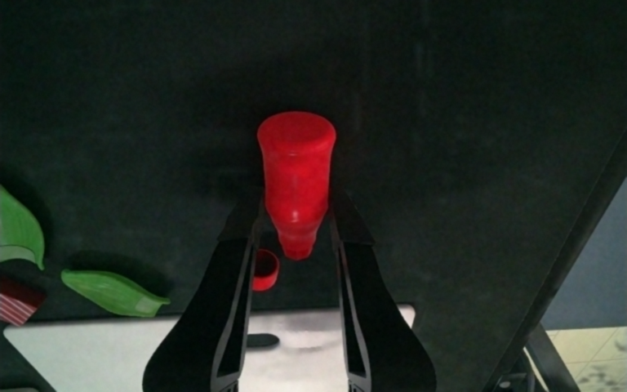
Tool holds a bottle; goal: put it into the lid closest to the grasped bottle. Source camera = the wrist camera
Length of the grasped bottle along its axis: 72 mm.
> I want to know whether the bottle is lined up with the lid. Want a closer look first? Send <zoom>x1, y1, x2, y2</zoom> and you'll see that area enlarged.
<zoom>210, 160, 350, 300</zoom>
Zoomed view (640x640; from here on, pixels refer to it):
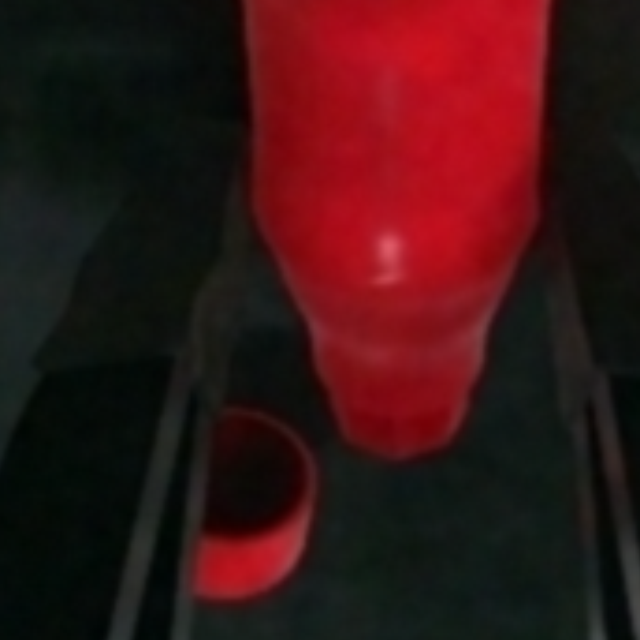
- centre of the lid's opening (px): [232, 472]
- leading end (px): [399, 405]
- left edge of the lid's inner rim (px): [161, 459]
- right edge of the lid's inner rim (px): [303, 486]
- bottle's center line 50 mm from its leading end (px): [398, 53]
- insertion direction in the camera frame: [-0.20, 0.75, 0.64]
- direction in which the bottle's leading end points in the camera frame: [-0.03, 0.76, 0.65]
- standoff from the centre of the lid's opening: 15.4 mm
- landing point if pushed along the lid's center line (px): [378, 486]
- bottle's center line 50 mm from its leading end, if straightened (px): [487, 62]
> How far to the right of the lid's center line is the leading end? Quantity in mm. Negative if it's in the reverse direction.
17.7
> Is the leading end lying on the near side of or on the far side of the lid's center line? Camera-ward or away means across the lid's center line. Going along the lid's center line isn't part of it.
far side
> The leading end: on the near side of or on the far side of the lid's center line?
far side
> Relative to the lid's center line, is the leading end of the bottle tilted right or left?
right
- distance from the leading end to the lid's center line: 17.8 mm
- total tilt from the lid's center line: 10°
